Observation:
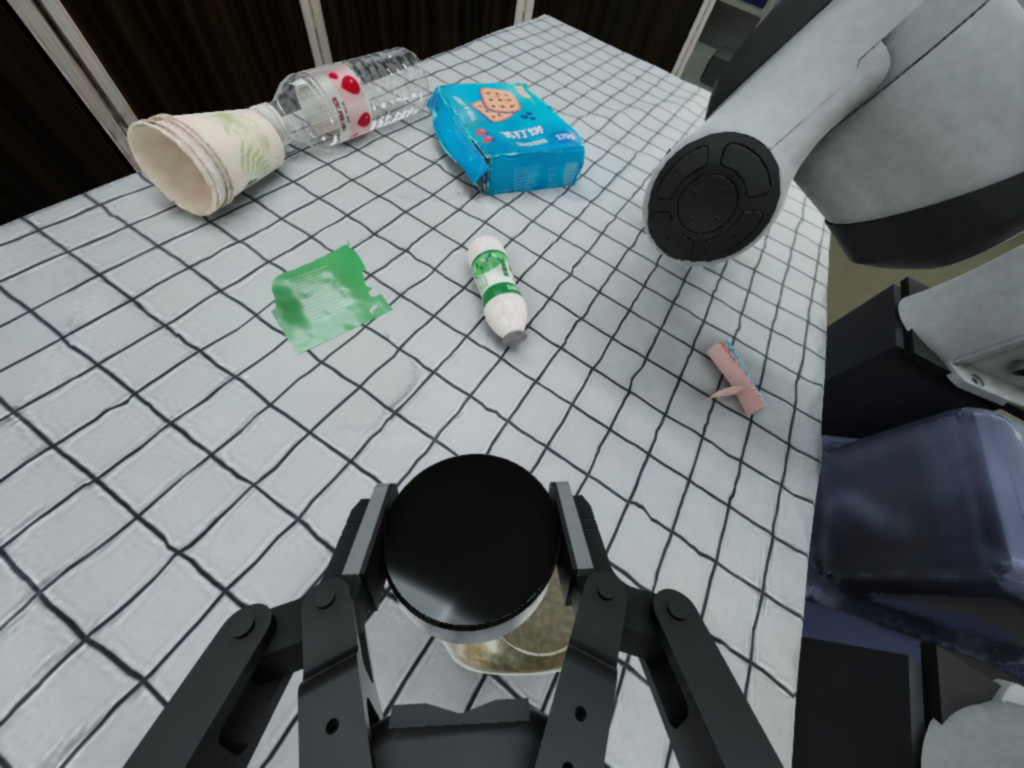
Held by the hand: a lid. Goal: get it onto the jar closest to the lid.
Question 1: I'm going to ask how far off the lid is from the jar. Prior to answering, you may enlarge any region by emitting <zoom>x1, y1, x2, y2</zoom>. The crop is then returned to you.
<zoom>210, 268, 710, 768</zoom>
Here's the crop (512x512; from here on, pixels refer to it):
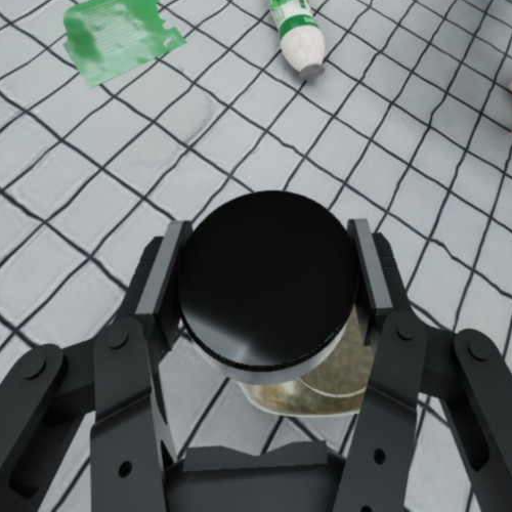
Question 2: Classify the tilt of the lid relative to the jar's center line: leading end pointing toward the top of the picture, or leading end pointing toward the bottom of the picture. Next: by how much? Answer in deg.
down, 19 degrees
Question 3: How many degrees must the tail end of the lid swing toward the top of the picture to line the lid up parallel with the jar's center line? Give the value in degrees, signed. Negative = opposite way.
-19
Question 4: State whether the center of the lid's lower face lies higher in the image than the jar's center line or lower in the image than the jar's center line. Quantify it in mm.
higher, 12.5 mm
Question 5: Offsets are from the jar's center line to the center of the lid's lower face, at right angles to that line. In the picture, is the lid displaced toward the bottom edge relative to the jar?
No
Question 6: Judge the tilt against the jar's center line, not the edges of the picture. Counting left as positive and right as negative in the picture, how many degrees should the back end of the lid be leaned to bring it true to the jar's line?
-6°
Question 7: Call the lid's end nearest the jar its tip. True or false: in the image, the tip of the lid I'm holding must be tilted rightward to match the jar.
False
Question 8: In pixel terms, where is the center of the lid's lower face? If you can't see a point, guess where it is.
(270, 284)
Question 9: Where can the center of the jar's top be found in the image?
(338, 320)
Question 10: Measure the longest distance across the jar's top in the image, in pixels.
142 px
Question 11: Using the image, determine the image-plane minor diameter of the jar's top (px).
118 px
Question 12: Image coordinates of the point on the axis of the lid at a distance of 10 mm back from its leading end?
(269, 272)
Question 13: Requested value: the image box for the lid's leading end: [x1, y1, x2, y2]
[184, 213, 352, 384]
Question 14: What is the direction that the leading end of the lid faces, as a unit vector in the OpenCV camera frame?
[-0.05, 0.74, 0.67]
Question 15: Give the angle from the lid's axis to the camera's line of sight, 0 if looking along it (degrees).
23 degrees
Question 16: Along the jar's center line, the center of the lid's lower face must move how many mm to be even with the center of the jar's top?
Hard to tell from nearly end-on: probably 17 to 35 mm. A side view would settle it.
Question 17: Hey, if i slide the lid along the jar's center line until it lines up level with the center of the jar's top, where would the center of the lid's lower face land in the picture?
(266, 287)
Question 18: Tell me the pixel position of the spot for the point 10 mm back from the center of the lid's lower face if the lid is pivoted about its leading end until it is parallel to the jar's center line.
(272, 282)
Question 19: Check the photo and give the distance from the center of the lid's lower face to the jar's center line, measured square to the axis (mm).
33.9 mm
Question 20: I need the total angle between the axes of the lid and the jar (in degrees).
20 degrees
